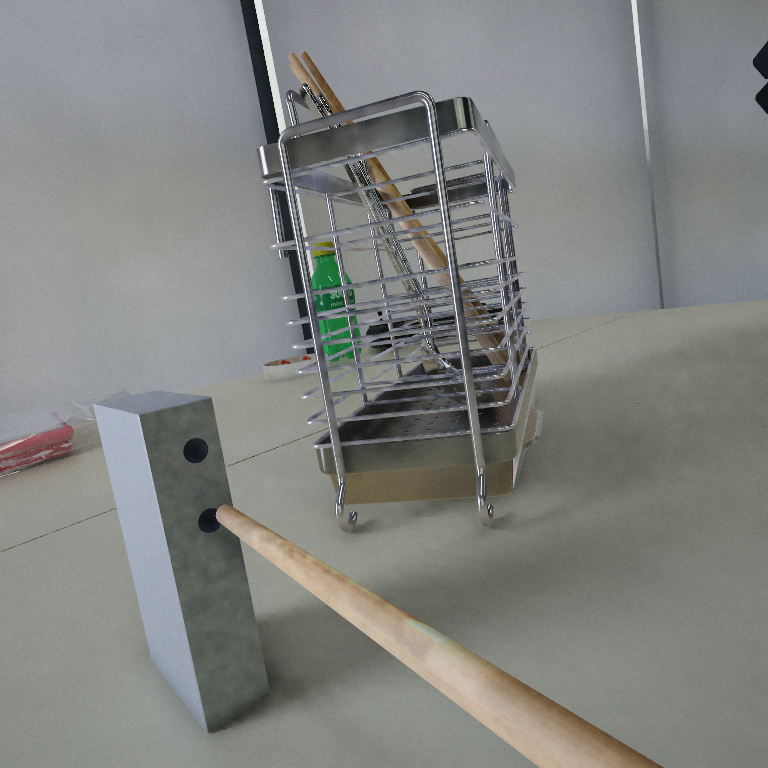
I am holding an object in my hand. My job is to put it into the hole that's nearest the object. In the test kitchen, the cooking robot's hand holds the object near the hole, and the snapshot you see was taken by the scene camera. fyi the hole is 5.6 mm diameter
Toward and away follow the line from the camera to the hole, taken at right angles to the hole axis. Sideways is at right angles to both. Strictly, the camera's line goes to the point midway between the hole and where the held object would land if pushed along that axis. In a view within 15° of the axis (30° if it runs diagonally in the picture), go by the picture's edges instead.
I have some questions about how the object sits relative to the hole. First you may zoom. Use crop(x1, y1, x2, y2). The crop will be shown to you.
crop(180, 440, 300, 560)
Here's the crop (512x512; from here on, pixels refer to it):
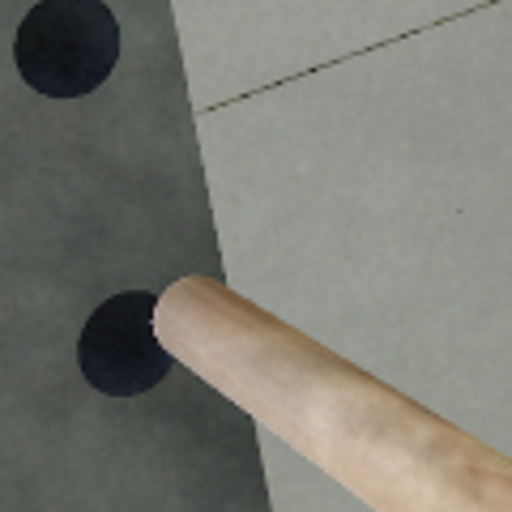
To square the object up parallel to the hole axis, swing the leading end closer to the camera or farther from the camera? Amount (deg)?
farther, 6.6 degrees
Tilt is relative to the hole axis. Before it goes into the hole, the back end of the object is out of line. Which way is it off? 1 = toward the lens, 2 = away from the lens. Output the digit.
2
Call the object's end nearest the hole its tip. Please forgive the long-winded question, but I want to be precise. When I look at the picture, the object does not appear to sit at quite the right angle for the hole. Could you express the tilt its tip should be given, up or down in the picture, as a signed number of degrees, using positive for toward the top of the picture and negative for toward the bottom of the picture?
-3.7°
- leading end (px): (188, 312)
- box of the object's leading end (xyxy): [149, 272, 226, 352]
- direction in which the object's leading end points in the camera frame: [-0.65, -0.14, 0.74]
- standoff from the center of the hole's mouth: 0.53 cm
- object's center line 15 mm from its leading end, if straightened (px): (315, 376)
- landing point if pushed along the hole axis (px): (148, 292)
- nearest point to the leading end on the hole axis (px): (168, 365)
